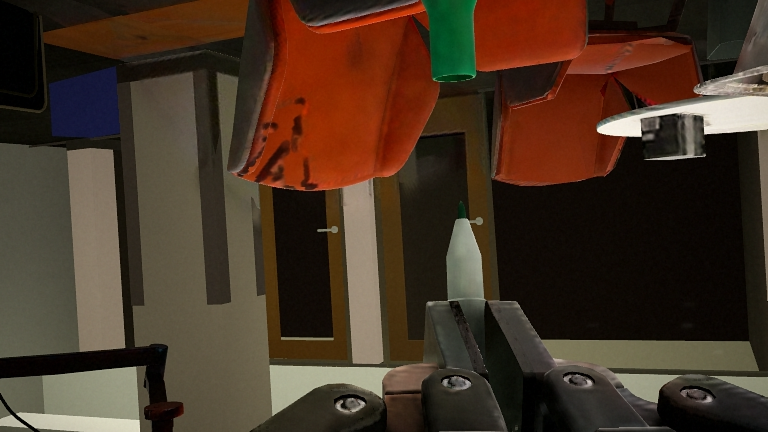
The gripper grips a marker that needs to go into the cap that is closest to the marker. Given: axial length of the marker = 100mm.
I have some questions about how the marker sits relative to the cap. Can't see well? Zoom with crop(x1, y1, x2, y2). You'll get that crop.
crop(300, 0, 600, 300)
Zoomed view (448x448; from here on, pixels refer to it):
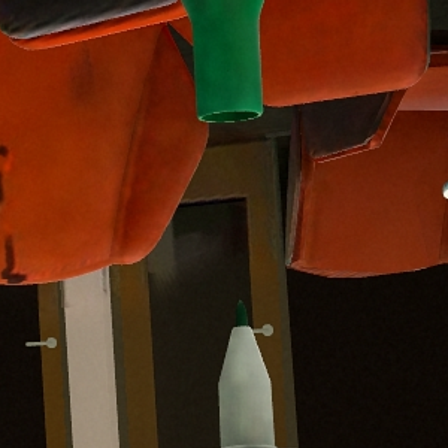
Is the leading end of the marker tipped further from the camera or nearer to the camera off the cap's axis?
further
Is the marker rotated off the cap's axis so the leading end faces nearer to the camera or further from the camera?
further
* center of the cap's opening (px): (230, 116)
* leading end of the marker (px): (240, 298)
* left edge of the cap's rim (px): (201, 118)
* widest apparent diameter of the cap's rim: 57 px
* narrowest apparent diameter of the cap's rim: 10 px
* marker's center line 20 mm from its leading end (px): (246, 420)
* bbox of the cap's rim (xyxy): [201, 111, 258, 121]
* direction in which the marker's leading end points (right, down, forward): [-0.02, -0.97, 0.25]
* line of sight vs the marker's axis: 74.8°
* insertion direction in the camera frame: [-0.05, -1.00, 0.00]
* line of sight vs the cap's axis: 80.1°
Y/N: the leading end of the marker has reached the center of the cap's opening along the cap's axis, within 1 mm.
no
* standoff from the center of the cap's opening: 29.7 mm
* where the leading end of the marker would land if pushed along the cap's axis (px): (230, 116)
